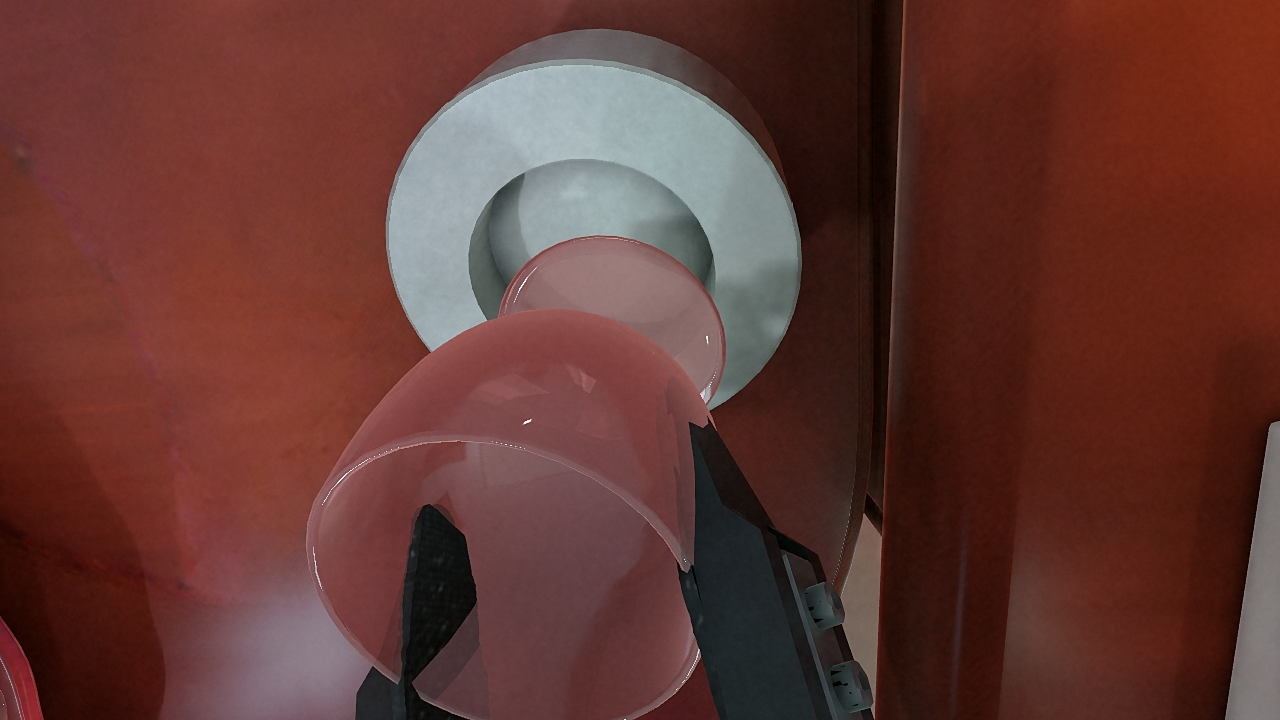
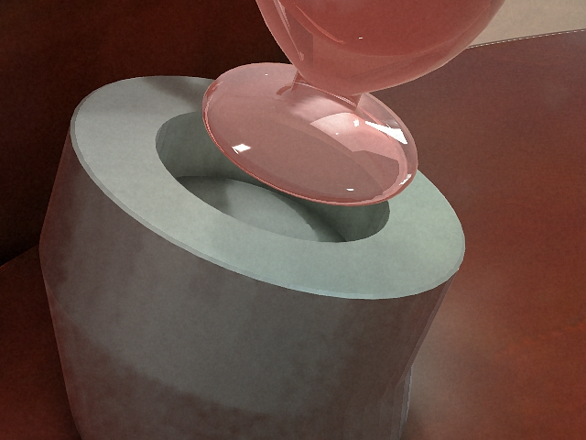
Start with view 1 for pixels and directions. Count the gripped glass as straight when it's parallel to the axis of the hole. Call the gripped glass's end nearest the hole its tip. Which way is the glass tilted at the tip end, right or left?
Right
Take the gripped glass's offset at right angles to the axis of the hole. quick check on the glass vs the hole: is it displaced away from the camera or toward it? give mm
away from the camera, 13.7 mm
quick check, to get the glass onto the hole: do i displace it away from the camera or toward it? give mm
toward the camera, 13.7 mm
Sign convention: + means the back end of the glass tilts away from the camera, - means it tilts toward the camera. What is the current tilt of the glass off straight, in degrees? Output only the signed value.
-6
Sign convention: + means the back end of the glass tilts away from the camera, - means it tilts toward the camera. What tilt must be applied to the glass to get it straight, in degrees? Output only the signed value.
+6
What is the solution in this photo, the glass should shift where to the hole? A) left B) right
A
